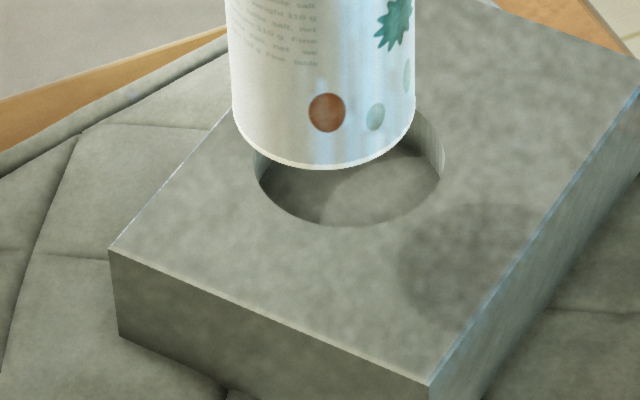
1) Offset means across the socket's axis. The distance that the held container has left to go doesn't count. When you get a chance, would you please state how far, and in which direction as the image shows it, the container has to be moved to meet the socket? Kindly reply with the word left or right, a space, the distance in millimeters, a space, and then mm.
right 5.3 mm

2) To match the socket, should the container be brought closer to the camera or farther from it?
Farther
